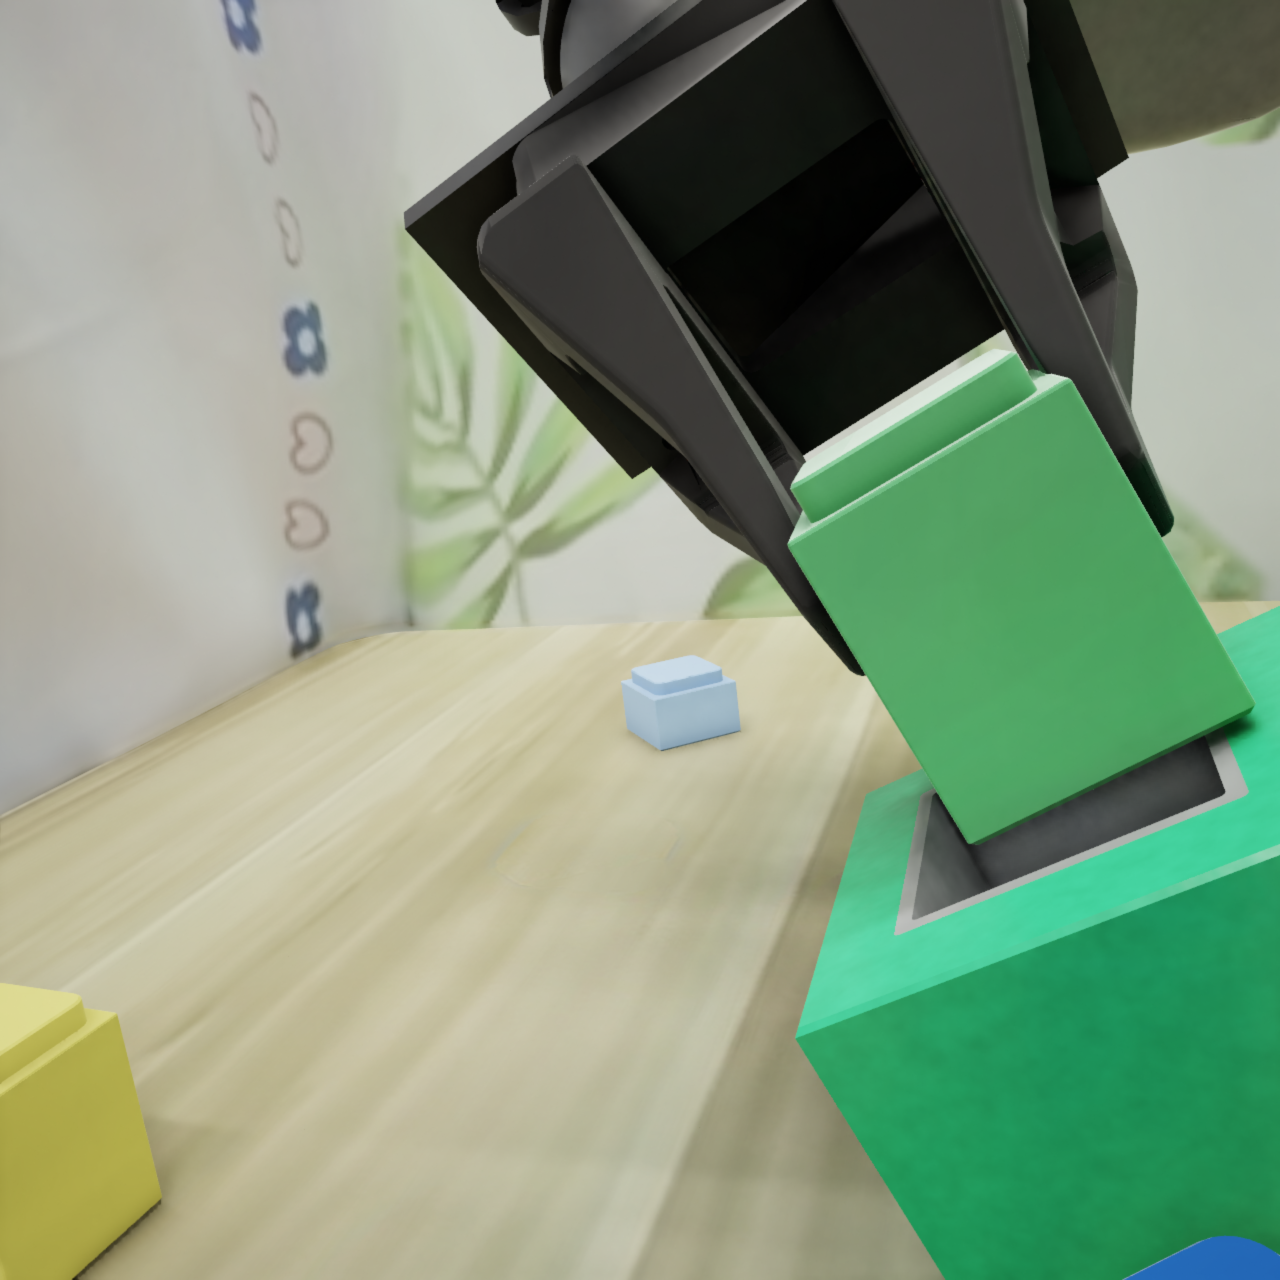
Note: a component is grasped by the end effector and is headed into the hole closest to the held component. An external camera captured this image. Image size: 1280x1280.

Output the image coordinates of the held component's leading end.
(1087, 736)

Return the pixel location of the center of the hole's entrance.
(1056, 794)

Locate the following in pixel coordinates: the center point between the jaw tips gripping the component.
(992, 576)

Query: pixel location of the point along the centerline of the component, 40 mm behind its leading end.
(911, 436)

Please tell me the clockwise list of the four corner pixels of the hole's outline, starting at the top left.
(932, 794), (1184, 682), (1226, 794), (911, 921)

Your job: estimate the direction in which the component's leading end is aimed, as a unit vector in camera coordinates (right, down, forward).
[0.53, 0.84, 0.10]

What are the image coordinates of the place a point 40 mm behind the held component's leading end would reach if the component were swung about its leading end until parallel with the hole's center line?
(914, 434)

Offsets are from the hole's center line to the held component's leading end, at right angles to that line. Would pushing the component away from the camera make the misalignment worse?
Yes

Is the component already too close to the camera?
No

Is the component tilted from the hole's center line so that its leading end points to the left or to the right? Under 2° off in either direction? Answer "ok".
ok

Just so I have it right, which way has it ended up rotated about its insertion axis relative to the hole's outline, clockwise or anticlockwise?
Anticlockwise

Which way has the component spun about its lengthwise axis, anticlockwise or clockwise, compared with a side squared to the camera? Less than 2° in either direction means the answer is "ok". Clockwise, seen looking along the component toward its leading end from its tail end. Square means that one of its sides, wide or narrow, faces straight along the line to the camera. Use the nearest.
ok

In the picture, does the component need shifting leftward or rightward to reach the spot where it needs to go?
It needs shifting leftward.

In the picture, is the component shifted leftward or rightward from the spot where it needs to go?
It's shifted rightward.
